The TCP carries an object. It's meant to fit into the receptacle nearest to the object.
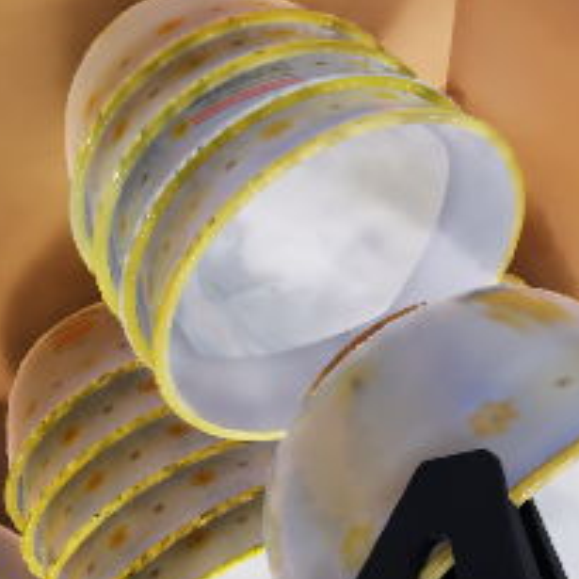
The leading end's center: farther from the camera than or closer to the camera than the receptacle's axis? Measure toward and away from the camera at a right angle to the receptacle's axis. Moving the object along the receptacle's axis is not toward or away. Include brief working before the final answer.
Leading end at (398, 389), receptacle at (361, 295)
Gap along the axis ≈ 34.1 mm
Pushed straight in, it lands at (333, 304)
Its miss has a component of 10.4 px closer to the camera
Scale that way ≈ 2.04 px/mm
Offset = 10.4 / 2.04 = 5.1 mm
Final answer: Closer
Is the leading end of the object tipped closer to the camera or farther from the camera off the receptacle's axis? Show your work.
If it were straight, the object would be seen about 62° from end-on
It's seen about 59° from end-on
Its tail end leans 62 - 59 = 3° closer to the camera, so its leading end points farther from the camera
Final answer: Farther
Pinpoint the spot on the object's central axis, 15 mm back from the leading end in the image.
(430, 429)
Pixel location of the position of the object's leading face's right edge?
(488, 315)
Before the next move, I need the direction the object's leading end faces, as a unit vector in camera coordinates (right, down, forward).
[-0.57, -0.61, 0.55]
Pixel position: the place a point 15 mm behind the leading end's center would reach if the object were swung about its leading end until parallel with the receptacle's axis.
(430, 430)
